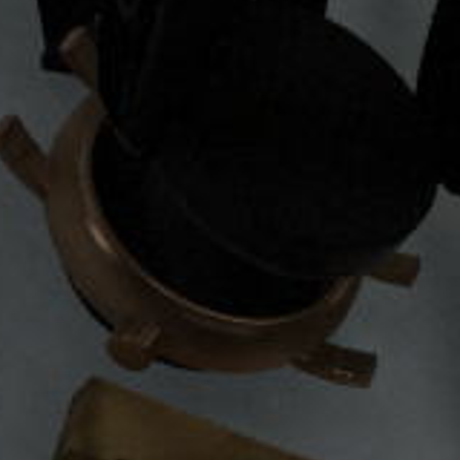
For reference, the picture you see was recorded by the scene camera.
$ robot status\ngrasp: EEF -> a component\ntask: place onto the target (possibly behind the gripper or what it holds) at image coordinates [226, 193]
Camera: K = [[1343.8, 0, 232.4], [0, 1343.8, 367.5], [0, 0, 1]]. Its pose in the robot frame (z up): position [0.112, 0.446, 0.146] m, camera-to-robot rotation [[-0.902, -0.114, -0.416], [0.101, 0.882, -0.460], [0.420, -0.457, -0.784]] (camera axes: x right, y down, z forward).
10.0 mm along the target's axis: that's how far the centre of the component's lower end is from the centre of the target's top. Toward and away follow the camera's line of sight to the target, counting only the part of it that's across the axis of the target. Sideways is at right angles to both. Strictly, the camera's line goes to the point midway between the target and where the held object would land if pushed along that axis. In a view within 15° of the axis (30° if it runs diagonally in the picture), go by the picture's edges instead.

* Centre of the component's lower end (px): (280, 154)
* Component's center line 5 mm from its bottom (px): (299, 128)
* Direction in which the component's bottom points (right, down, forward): [-0.41, 0.47, 0.78]
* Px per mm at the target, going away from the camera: 6.0
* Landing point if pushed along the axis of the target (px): (243, 202)
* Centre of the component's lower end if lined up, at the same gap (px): (262, 144)
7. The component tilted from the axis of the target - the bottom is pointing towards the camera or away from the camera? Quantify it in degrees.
0°
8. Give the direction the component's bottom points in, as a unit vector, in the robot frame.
[-0.01, 0.01, -1.00]
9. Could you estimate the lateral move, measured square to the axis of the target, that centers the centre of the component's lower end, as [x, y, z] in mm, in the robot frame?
[2.1, -0.9, 0.0]
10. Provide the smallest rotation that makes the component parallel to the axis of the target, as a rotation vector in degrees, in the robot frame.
[-1, 0, 0]
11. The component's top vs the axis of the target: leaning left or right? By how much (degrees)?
1° left
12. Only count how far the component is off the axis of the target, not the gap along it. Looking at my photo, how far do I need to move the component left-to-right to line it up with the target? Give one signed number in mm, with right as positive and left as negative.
-2.3 mm
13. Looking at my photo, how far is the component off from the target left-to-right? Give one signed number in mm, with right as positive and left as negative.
+2.3 mm
